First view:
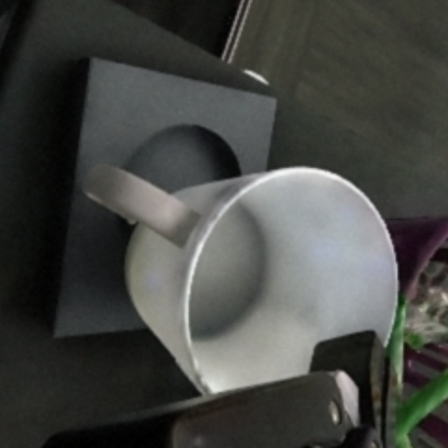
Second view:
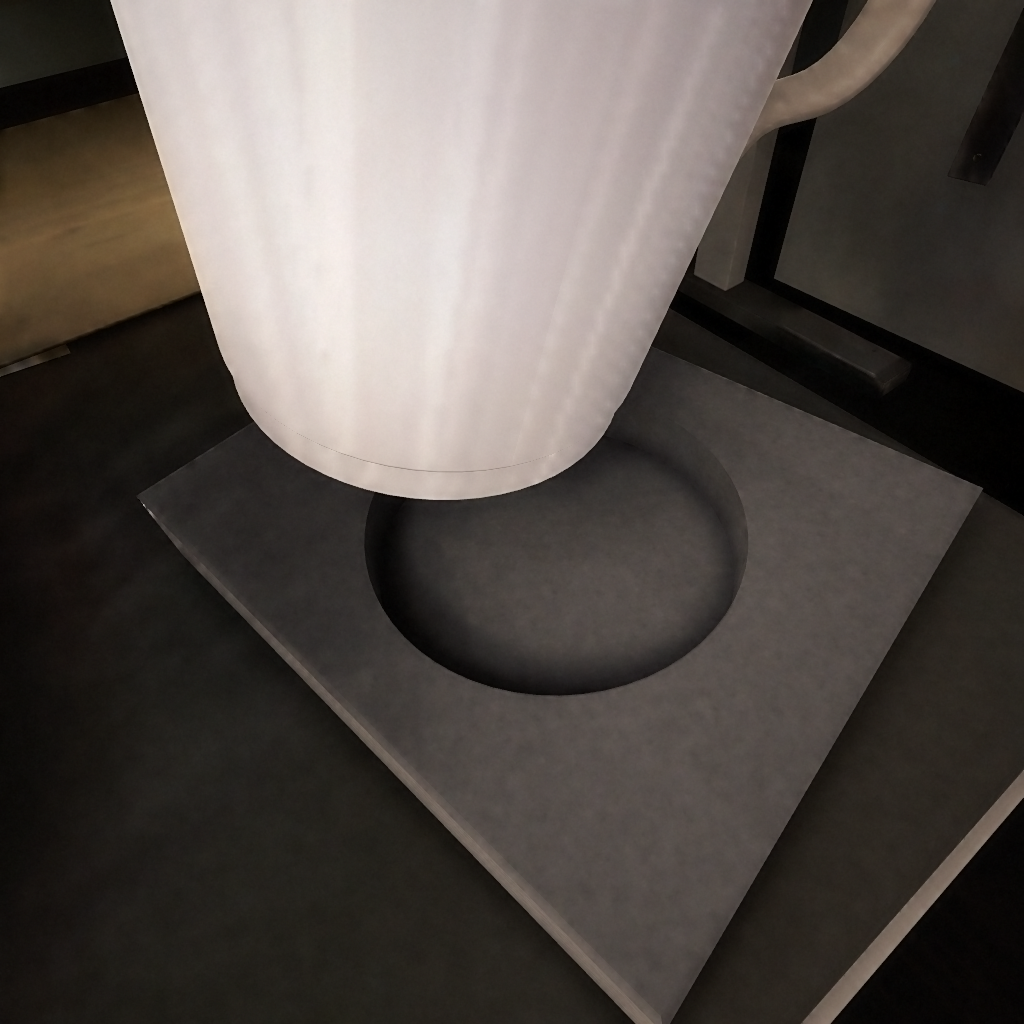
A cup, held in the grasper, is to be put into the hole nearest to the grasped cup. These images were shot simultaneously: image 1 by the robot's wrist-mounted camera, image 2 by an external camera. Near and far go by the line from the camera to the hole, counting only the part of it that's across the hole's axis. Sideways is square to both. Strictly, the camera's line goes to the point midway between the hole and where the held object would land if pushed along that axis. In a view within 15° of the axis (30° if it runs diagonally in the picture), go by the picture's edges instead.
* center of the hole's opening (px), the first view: [183, 194]
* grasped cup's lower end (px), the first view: [196, 261]
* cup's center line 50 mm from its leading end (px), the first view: [251, 278]
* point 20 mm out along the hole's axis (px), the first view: [203, 203]
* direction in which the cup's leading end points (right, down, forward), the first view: [-0.46, 0.05, 0.89]
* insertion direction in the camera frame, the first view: [-0.55, -0.14, 0.82]
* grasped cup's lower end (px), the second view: [433, 352]
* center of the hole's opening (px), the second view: [550, 512]
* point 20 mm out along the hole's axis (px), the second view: [548, 428]
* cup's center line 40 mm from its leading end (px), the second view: [450, 80]
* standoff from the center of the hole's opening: 22.5 mm
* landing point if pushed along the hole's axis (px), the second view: [452, 447]
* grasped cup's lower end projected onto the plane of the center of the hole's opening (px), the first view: [174, 247]
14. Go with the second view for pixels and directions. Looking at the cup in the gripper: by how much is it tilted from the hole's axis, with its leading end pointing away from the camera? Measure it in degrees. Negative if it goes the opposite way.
3
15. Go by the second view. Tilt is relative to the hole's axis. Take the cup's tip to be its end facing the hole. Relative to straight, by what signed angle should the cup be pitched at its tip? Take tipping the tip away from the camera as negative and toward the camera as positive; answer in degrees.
+3°
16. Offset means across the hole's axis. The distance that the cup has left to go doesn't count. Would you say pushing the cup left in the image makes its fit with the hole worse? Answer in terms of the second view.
Yes
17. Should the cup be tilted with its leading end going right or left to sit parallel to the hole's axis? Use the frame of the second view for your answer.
right
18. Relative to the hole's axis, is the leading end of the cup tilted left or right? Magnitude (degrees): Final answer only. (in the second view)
left, 12°
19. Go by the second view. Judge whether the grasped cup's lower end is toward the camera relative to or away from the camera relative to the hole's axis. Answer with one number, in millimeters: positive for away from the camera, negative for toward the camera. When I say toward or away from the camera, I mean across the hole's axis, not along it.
19.2
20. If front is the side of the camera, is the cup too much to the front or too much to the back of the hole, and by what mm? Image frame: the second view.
Too much to the back, 19.2 mm.
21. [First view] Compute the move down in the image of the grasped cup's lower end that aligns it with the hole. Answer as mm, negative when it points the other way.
-23.7
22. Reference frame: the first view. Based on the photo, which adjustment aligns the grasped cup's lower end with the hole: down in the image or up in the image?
up
